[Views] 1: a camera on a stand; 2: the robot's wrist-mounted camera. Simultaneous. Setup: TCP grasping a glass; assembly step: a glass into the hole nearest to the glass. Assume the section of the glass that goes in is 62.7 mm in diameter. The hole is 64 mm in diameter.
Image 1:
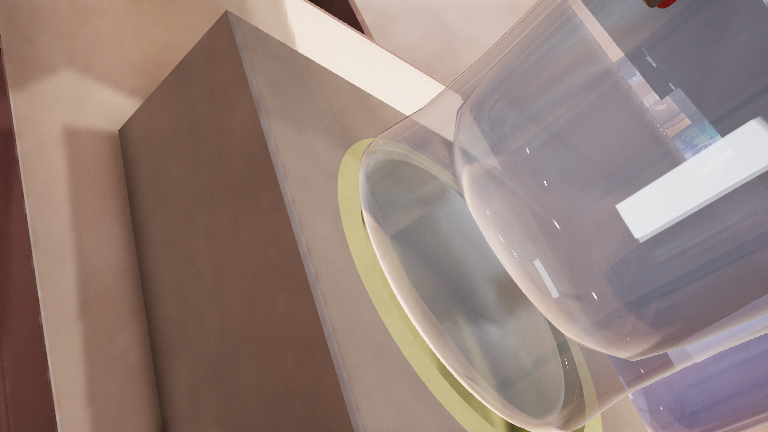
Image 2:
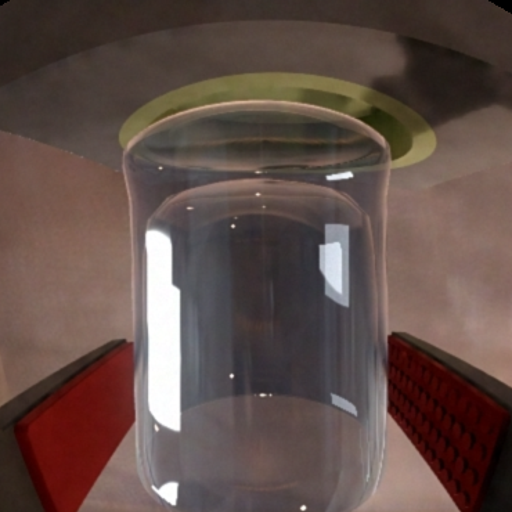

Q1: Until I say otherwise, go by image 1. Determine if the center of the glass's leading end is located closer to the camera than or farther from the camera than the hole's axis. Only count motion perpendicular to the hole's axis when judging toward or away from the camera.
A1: Closer

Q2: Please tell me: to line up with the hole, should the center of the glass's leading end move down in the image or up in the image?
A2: Down

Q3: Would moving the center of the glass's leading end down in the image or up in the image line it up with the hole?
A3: Down

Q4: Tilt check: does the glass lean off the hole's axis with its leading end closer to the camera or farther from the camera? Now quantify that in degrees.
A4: Closer, 1 degree

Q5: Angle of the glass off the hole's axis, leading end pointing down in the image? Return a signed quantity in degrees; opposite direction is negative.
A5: -1

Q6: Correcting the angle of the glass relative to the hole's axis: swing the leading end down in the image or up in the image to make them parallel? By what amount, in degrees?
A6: Down, 1 degree

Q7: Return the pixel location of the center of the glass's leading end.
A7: (471,280)

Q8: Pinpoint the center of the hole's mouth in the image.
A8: (480,293)

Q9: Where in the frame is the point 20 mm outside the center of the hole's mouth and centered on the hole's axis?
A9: (566,235)

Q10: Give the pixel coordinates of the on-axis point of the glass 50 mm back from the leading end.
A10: (718,114)

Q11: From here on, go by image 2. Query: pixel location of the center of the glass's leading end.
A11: (256,145)

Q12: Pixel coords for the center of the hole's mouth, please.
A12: (277,141)

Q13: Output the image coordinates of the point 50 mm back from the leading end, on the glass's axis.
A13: (260,334)

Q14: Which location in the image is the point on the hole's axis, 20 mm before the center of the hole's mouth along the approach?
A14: (278,214)

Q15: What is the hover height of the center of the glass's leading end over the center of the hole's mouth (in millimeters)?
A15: 1.7 mm

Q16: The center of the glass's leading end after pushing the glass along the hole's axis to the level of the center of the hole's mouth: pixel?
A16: (256,140)

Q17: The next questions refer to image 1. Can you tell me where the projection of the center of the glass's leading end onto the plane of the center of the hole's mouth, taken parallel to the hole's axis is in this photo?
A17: (464,284)
